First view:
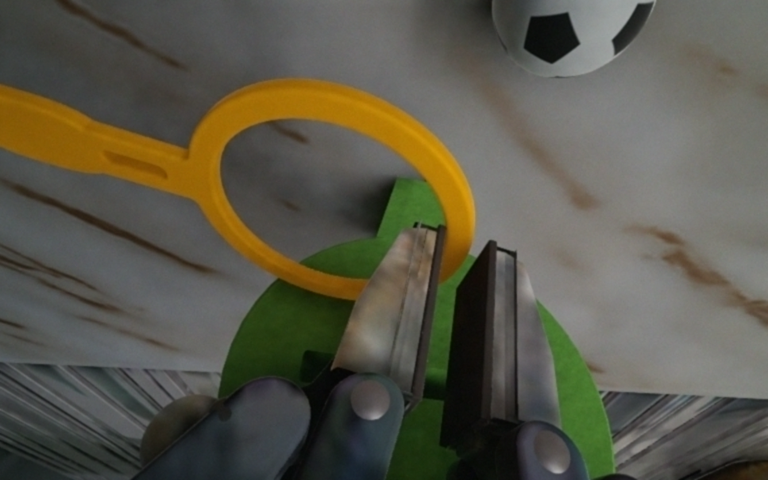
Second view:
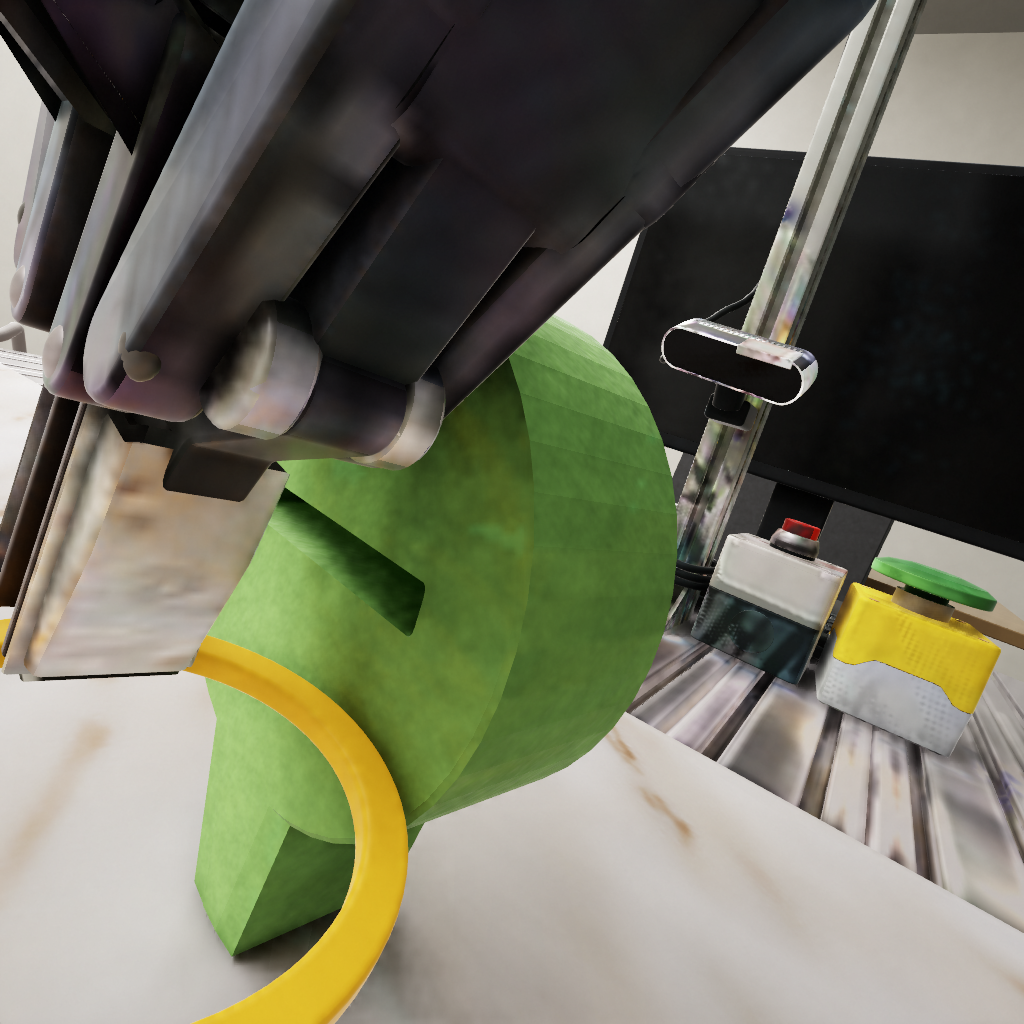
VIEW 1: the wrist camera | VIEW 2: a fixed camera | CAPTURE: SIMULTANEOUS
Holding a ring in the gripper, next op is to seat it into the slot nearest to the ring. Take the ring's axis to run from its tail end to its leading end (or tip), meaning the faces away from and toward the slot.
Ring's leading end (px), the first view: (319, 288)
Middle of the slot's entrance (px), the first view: (427, 382)
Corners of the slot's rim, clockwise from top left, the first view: (304, 349), (541, 383), (547, 414), (297, 381)
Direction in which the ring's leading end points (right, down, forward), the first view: [-0.20, 0.59, 0.78]
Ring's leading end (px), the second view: (369, 753)
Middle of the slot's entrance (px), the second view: (310, 531)
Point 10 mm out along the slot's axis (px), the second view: (252, 527)
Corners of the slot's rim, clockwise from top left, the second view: (240, 456), (427, 585), (411, 639), (231, 494)
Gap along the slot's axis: 0.5 mm
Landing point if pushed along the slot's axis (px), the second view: (372, 753)
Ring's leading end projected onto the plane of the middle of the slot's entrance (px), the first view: (319, 289)
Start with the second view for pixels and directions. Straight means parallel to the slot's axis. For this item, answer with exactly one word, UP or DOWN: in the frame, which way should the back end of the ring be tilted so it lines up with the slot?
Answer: DOWN
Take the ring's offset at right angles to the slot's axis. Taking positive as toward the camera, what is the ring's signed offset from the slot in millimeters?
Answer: +15.7 mm
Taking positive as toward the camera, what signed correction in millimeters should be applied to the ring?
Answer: -15.7 mm
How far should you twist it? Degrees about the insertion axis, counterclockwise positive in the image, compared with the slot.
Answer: +8
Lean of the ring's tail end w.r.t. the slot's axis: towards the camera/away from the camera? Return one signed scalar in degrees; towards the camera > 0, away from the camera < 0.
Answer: +3
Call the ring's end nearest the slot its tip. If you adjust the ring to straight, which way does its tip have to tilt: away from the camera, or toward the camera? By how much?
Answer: Toward the camera, 3 degrees
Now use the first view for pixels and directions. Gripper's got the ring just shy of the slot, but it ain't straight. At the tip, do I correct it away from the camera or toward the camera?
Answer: Toward
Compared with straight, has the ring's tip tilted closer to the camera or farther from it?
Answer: Farther from the camera.
